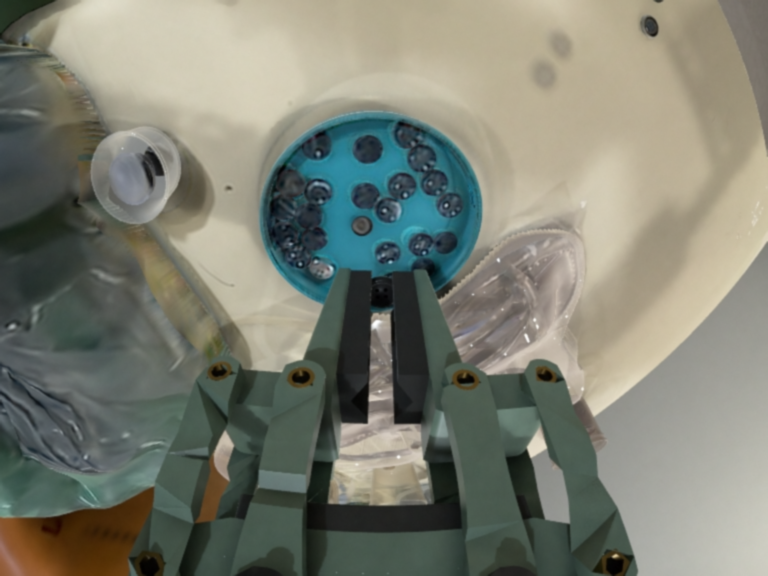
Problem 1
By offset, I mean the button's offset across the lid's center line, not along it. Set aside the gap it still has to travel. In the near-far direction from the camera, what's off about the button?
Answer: It's too far from the camera.
